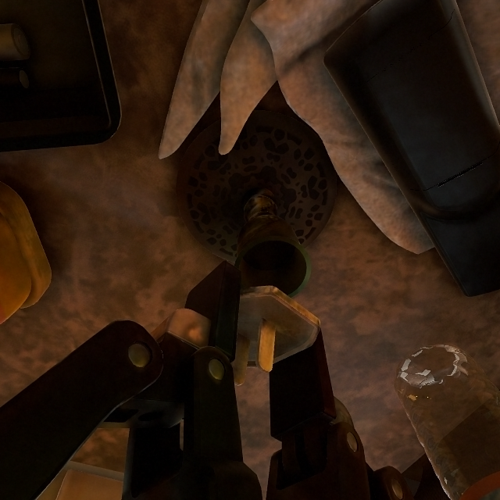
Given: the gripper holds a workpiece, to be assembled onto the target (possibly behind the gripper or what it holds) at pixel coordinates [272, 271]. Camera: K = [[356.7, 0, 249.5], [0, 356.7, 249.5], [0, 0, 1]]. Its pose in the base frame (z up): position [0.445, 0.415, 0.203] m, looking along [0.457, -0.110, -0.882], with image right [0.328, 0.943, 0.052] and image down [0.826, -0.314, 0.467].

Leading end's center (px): [255, 326]
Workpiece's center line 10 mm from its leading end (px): [252, 351]
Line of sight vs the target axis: 32°
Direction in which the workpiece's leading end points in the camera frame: [0.11, -0.66, 0.75]
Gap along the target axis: 18.8 mm
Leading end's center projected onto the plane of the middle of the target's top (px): [252, 295]
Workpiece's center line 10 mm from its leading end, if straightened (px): [257, 347]

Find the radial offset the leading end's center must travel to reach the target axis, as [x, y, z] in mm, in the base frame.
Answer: [-7.6, 10.8, 0.0]

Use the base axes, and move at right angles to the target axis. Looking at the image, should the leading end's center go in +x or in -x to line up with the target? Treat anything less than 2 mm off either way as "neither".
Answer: -x

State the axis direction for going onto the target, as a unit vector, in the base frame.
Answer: [0.00, 0.00, -1.00]

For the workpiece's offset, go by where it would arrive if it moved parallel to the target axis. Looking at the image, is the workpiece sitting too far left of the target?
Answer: Yes

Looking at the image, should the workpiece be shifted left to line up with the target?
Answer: No

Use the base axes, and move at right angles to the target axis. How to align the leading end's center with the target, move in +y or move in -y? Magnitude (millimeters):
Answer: 10.8 mm +y

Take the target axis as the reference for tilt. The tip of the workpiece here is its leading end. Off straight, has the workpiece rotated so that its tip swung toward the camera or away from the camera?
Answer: Toward the camera

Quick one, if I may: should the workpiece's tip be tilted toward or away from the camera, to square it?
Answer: Away

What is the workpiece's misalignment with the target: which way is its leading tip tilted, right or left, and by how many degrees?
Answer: Right, 11 degrees

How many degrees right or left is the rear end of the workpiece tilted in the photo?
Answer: 11° left.

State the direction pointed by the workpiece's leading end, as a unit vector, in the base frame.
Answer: [-0.16, 0.23, -0.96]

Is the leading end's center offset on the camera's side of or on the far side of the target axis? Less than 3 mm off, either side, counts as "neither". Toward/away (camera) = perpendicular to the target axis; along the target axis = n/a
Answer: Far side

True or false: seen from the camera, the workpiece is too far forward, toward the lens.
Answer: False
